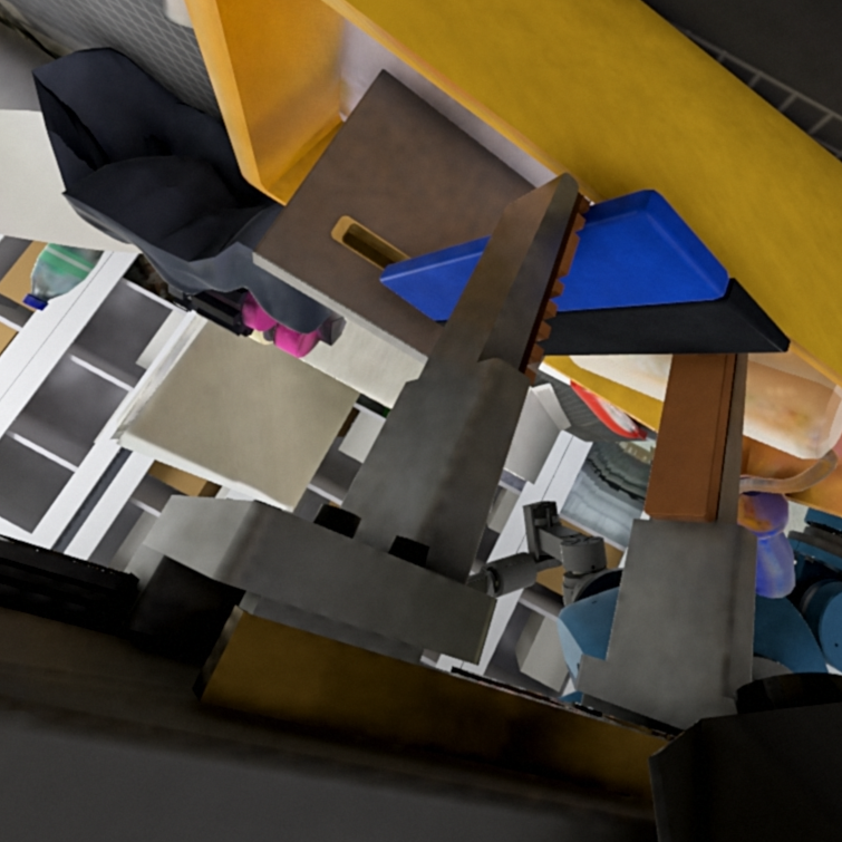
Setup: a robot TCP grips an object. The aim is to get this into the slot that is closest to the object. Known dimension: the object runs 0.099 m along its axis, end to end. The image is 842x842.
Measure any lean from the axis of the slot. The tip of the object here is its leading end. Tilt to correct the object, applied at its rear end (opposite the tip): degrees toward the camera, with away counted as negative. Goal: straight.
14°
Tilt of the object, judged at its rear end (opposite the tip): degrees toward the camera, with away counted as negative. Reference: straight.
-14°
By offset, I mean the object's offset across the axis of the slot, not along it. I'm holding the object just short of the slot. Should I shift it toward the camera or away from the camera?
I should shift it toward the camera.
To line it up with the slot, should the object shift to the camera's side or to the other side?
the camera's side
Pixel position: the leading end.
(441, 317)
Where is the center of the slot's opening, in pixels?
(414, 275)
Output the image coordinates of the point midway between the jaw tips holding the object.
(636, 285)
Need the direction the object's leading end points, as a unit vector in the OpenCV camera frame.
[-0.62, 0.04, 0.78]
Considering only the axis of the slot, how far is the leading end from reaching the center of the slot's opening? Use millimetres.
11 mm
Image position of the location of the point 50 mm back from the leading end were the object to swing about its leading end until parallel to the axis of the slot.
(504, 308)
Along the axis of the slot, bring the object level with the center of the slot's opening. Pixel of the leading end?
(432, 318)
